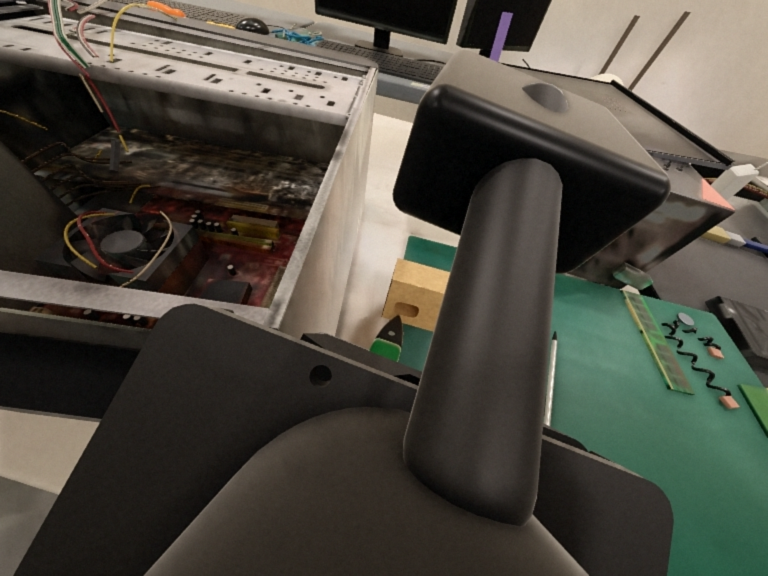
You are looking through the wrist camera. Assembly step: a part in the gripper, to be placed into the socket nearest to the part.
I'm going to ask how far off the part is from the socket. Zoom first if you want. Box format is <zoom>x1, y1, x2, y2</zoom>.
<zoom>340, 280, 440, 380</zoom>
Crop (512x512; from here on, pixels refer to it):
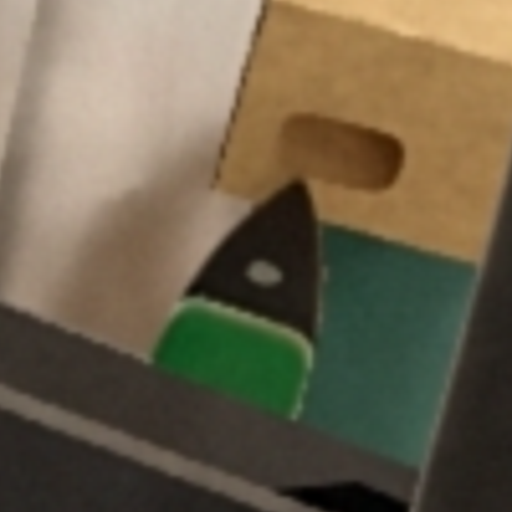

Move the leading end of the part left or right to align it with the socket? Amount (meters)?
Right, 0.0056 m

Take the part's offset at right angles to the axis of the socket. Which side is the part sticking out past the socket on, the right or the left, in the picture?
left

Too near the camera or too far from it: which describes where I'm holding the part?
Too far from it.

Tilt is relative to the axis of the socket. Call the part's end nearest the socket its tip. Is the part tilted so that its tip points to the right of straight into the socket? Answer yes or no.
yes

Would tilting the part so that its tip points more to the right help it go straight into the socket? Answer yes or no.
no

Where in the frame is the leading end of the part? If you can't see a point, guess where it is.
(300, 186)

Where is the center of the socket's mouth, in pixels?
(338, 153)

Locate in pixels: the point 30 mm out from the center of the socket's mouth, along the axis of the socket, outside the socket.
(323, 271)

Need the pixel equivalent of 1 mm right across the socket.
5.9

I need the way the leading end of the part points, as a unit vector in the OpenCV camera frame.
[0.27, -0.49, 0.83]

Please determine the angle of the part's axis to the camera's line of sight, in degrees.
39 degrees

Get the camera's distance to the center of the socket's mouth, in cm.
21.9 cm

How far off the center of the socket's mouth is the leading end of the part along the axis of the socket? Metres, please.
0.0066 m

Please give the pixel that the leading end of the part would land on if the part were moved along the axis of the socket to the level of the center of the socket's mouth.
(304, 162)

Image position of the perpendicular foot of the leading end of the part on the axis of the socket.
(335, 177)

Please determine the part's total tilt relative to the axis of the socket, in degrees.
7 degrees
